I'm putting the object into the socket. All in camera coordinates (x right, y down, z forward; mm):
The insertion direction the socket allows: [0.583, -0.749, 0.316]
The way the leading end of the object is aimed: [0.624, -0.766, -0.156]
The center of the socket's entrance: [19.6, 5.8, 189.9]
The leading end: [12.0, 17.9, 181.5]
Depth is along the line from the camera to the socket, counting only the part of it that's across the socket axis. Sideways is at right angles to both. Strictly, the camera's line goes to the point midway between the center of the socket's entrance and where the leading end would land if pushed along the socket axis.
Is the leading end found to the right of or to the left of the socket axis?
right

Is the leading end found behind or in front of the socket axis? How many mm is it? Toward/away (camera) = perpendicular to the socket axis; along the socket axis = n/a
in front, 3.3 mm

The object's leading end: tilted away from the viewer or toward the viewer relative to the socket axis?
toward

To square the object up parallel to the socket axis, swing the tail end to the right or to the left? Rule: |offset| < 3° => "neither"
right
